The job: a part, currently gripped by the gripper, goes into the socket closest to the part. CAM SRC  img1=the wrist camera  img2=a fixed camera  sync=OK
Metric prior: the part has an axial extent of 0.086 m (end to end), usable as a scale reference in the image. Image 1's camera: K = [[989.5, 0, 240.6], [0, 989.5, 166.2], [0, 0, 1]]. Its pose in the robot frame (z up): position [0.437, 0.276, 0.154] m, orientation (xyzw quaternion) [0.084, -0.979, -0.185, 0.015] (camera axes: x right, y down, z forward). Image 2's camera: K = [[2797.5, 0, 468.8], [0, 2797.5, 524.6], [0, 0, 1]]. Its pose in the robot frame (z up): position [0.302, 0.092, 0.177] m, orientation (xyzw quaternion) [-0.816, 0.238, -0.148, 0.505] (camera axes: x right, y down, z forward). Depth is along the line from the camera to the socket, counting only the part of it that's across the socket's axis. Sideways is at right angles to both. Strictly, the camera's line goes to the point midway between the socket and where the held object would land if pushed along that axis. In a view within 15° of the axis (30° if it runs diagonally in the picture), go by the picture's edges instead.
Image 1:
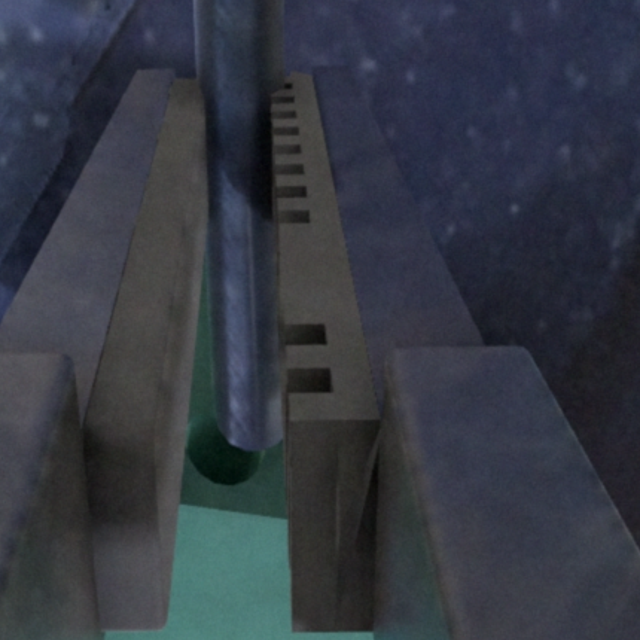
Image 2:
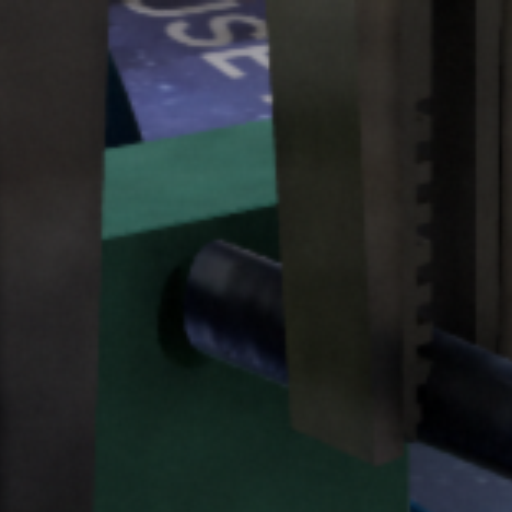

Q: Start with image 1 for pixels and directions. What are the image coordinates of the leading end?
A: (254, 418)
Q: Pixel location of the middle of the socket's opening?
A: (224, 446)
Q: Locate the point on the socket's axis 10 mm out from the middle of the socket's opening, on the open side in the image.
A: (240, 370)
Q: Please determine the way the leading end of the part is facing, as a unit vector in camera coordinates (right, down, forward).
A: [0.03, 0.93, 0.37]
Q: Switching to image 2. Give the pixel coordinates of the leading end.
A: (211, 295)
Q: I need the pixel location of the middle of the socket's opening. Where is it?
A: (194, 312)
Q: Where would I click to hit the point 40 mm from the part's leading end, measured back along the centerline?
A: (478, 406)
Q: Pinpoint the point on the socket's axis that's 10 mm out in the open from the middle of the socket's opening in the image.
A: (238, 342)
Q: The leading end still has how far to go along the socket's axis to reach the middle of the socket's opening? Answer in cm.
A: 0.8 cm
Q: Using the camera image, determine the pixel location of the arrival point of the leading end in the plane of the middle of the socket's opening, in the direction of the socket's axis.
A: (177, 272)
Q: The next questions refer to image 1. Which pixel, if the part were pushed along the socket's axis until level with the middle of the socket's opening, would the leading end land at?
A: (241, 478)
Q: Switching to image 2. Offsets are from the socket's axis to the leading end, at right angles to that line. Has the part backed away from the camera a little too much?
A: No
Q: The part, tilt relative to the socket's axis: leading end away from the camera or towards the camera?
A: towards
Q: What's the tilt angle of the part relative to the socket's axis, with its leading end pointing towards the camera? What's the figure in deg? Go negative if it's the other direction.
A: 9
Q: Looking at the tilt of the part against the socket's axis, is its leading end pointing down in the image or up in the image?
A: down
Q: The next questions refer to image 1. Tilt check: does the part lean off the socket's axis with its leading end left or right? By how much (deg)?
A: right, 11°
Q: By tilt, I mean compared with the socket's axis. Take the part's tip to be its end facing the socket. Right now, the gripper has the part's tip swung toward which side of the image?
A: Right
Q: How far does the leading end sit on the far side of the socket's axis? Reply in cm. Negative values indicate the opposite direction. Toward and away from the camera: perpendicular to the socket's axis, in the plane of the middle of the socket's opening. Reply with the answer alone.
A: -0.5
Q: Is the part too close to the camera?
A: Yes.
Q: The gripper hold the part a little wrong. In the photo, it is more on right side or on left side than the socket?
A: Right side
